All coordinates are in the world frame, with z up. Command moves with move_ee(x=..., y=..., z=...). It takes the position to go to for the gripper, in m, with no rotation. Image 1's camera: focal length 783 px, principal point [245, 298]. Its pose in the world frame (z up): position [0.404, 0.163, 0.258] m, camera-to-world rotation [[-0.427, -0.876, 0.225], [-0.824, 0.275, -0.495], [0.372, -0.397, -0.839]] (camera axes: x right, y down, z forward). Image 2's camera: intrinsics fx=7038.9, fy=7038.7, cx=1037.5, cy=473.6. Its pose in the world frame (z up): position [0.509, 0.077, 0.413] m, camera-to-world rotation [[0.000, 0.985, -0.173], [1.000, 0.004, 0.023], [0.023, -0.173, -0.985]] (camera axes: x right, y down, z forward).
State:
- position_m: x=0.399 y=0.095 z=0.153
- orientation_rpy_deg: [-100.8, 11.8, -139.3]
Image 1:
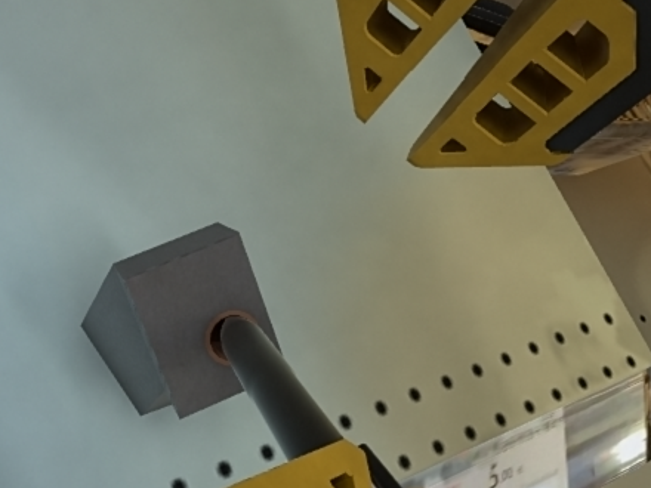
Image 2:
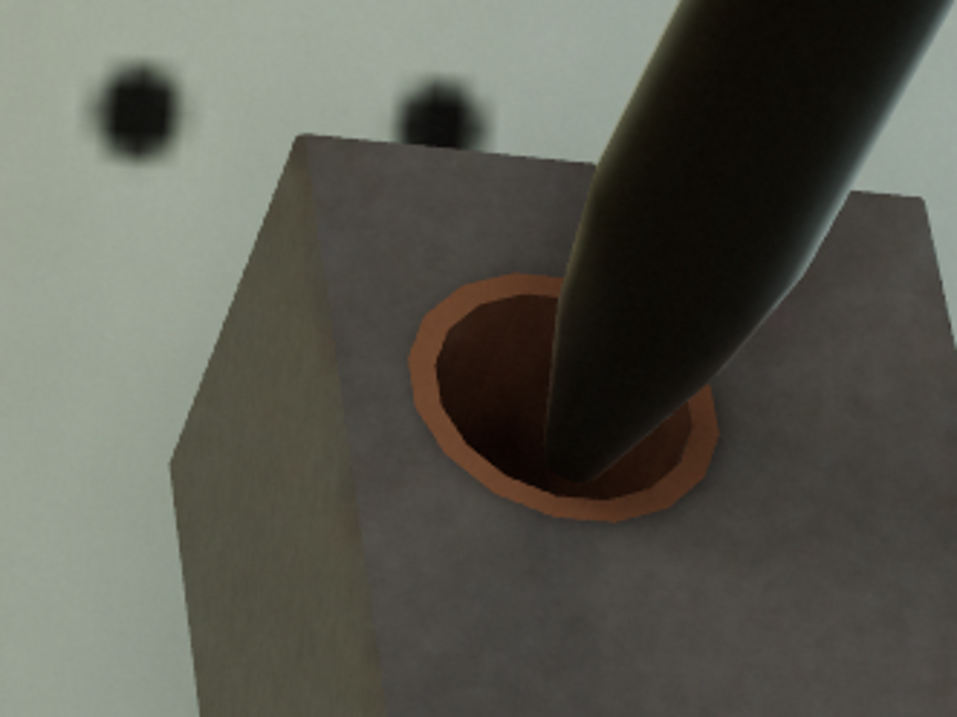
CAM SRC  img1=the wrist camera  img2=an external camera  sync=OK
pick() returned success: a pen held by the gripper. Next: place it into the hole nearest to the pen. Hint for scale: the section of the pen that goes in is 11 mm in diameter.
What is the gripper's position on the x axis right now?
0.399 m
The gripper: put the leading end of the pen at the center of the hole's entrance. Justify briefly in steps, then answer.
Now at x=0.399 y=0.095 z=0.153
Move by x=-0.004 y=-0.001 z=-0.004
x: 0.399 - 0.004 = 0.395
y: 0.095 - 0.001 = 0.094
z: 0.153 - 0.004 = 0.149
Answer: move_ee(x=0.395, y=0.094, z=0.149)
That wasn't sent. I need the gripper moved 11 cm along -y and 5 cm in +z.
move_ee(x=0.399, y=-0.015, z=0.203)
